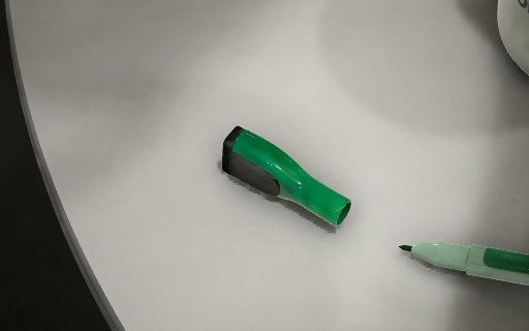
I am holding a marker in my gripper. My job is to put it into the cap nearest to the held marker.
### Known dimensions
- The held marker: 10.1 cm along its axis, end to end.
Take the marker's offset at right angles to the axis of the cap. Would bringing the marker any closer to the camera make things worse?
No

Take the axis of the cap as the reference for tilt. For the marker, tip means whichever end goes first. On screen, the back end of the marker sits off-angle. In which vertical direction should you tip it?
Down

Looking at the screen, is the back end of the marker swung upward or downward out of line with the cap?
upward

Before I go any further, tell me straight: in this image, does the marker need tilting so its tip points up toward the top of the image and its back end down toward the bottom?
Yes
